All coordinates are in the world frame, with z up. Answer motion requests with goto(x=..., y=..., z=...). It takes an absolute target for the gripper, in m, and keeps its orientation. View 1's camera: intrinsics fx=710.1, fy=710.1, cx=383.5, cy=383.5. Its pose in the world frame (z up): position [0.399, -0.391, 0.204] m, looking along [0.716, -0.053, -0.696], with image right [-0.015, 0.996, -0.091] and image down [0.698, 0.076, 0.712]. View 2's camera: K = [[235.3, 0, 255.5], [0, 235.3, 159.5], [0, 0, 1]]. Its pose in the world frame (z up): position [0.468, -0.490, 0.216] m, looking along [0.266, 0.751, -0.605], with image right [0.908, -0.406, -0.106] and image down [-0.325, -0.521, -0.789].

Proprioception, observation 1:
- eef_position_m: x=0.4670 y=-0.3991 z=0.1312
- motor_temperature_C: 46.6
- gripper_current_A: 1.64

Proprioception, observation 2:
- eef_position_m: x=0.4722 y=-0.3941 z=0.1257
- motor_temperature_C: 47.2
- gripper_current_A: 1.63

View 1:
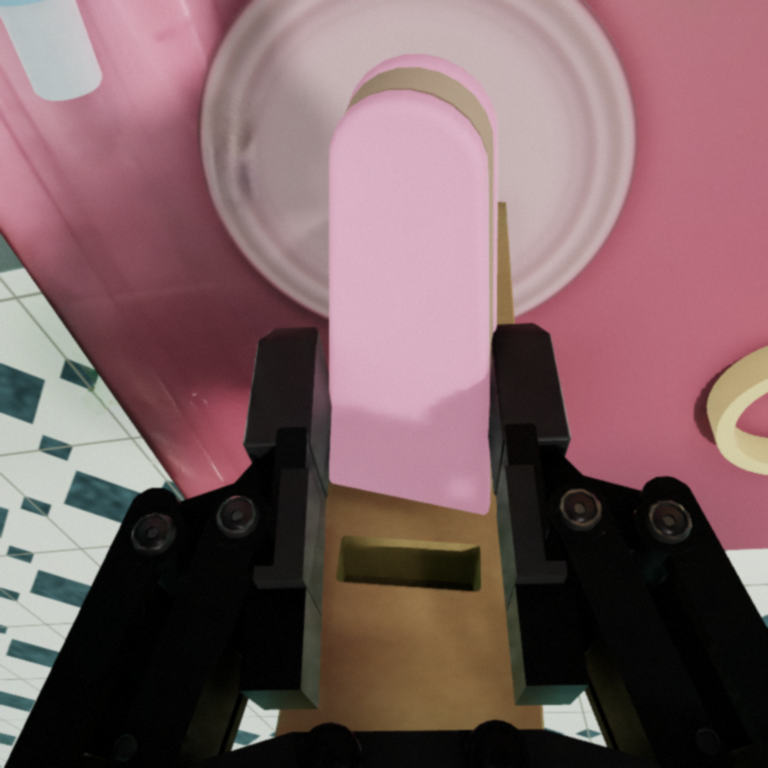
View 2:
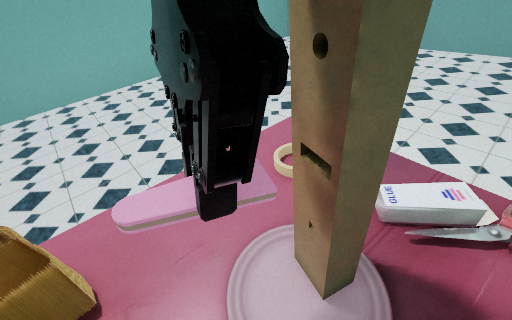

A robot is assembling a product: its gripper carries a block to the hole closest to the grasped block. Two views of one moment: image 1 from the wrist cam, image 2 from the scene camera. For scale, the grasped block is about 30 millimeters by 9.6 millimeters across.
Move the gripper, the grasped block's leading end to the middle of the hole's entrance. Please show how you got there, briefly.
Now at x=0.4722 y=-0.3941 z=0.1257
Move by x=0.0359 y=0.0007 z=-0.0032
x: 0.4722 + 0.0359 = 0.5081
y: -0.3941 + 0.0007 = -0.3934
z: 0.1257 - 0.0032 = 0.1225
Final answer: goto(x=0.5081, y=-0.3934, z=0.1225)

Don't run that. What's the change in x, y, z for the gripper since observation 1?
x=0.0052 y=0.0050 z=-0.0055
